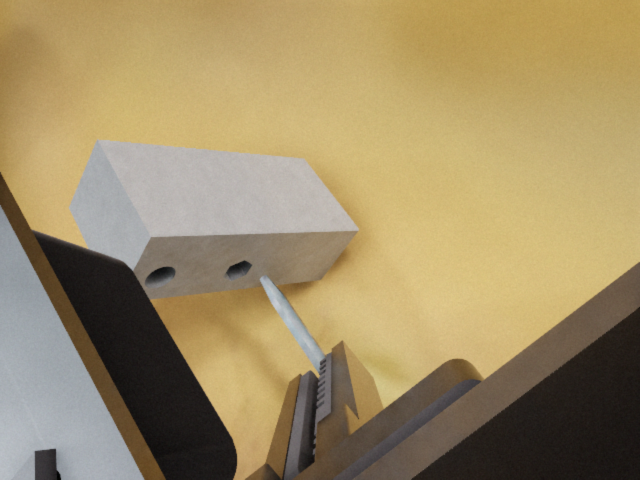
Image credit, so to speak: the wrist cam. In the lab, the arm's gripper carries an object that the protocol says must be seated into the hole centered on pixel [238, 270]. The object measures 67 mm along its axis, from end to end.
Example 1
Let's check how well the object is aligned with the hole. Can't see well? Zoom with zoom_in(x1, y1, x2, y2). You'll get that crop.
zoom_in(190, 240, 340, 390)
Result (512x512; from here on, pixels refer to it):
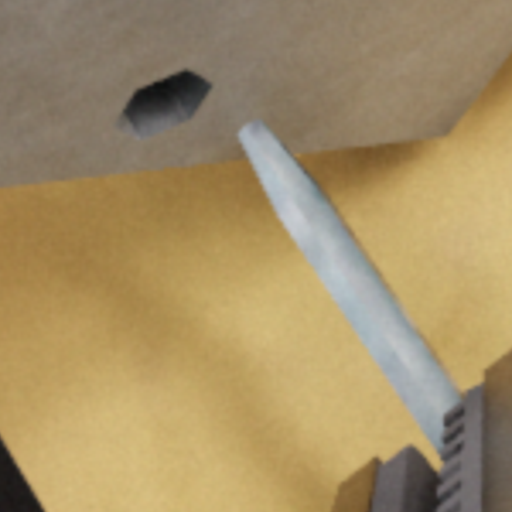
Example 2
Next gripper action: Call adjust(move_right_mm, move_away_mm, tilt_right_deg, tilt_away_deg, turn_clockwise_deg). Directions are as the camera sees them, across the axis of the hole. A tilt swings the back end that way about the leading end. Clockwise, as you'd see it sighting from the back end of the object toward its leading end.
adjust(-4.8, -8.0, -1, -5, 0)
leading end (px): [250, 128]
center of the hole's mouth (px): [163, 105]
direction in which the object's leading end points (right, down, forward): [-0.55, -0.74, 0.39]
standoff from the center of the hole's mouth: 1.6 mm
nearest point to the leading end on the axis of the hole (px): [173, 120]
